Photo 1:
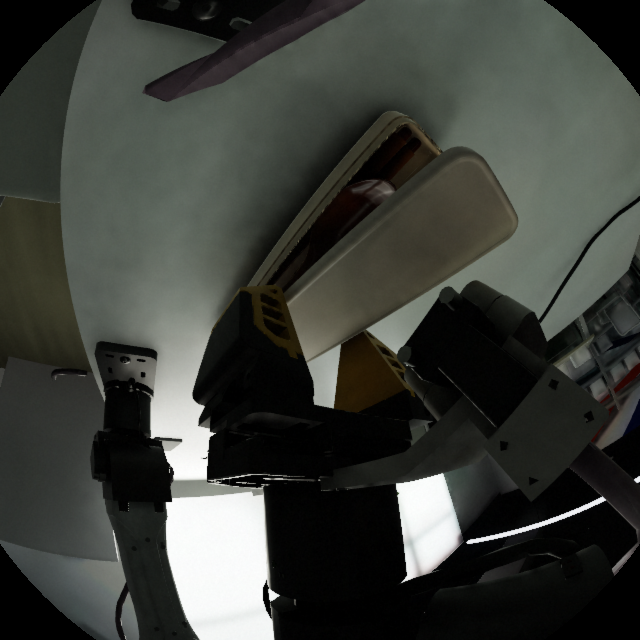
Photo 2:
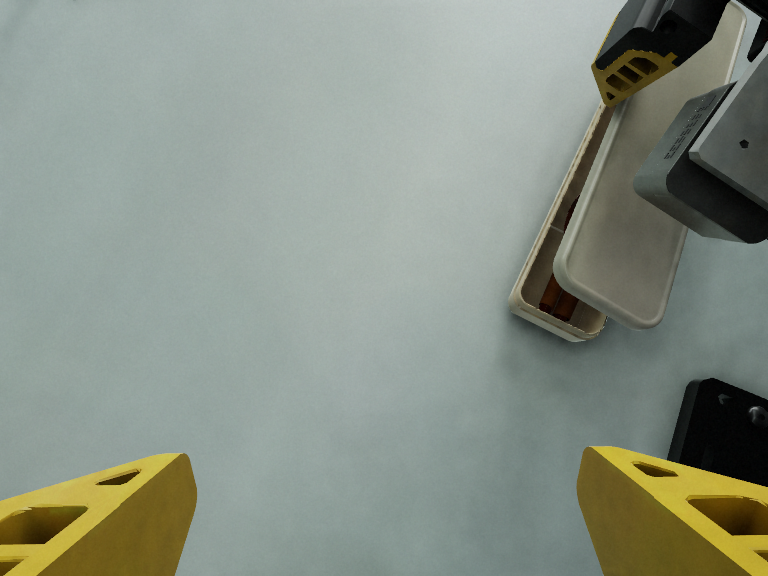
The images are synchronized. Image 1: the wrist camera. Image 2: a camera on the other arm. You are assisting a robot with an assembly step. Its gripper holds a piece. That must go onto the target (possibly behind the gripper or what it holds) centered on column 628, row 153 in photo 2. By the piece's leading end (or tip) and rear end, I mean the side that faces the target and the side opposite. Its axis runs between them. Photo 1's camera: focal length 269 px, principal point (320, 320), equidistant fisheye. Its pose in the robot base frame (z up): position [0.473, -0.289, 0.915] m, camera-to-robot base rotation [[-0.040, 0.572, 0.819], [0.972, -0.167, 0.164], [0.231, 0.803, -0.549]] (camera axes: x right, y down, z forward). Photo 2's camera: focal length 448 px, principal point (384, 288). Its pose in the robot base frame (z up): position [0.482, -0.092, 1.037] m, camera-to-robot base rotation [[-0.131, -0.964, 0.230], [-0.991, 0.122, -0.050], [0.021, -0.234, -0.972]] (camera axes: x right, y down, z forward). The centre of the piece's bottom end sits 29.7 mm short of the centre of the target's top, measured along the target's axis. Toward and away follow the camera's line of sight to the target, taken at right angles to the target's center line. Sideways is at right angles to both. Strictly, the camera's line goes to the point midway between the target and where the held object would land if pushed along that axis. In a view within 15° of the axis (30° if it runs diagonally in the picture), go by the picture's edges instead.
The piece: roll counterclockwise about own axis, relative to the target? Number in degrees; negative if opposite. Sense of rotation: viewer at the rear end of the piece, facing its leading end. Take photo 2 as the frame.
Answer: -1

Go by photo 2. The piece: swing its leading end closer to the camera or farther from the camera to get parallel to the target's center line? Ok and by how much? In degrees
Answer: 11 degrees farther

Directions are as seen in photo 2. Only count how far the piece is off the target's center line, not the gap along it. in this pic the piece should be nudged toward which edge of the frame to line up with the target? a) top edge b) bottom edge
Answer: a

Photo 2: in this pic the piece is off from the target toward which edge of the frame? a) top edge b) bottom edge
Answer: b

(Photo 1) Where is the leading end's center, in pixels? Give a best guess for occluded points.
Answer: (317, 314)

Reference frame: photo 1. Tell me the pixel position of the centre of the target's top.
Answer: (307, 281)

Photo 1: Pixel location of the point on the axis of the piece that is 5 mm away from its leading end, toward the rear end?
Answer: (318, 321)

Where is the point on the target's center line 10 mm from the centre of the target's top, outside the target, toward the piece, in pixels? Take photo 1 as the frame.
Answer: (310, 292)

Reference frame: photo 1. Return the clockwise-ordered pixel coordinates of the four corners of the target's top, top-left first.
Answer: (407, 113), (458, 171), (262, 365), (212, 358)

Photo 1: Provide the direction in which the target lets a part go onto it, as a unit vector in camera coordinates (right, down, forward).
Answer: [-0.23, -0.80, 0.55]

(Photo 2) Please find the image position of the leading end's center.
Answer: (659, 127)

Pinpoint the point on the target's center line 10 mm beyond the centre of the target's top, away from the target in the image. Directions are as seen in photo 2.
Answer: (638, 144)

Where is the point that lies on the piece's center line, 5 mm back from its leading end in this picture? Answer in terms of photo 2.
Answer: (667, 122)

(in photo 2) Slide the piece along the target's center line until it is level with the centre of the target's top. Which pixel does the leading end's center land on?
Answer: (629, 156)

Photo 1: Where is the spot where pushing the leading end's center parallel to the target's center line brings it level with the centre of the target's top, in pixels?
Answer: (307, 279)
